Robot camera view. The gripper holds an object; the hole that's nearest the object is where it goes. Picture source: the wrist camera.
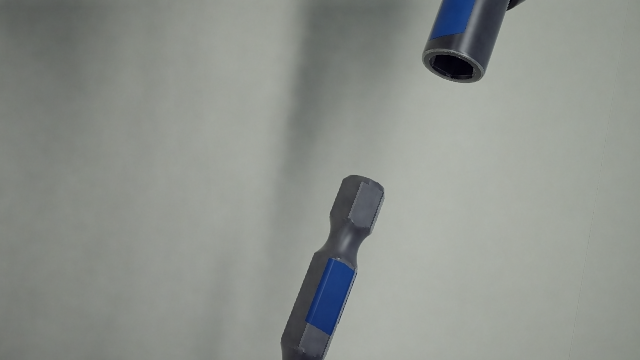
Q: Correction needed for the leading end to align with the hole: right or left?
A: Right
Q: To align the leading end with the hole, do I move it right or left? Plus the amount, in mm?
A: Right, 6.3 mm
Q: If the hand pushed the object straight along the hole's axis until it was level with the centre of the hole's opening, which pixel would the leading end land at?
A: [415, 48]
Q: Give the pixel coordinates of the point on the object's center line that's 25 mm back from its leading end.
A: [304, 345]
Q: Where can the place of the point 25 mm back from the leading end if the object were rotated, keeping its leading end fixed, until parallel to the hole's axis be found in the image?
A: [306, 345]
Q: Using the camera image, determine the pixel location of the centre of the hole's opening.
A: [452, 67]
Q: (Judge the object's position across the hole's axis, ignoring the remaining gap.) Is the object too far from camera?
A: No
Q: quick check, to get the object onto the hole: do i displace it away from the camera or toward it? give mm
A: away from the camera, 2.0 mm
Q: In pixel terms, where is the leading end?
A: [366, 181]
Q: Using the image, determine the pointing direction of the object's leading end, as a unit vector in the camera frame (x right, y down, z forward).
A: [0.36, -0.91, 0.22]
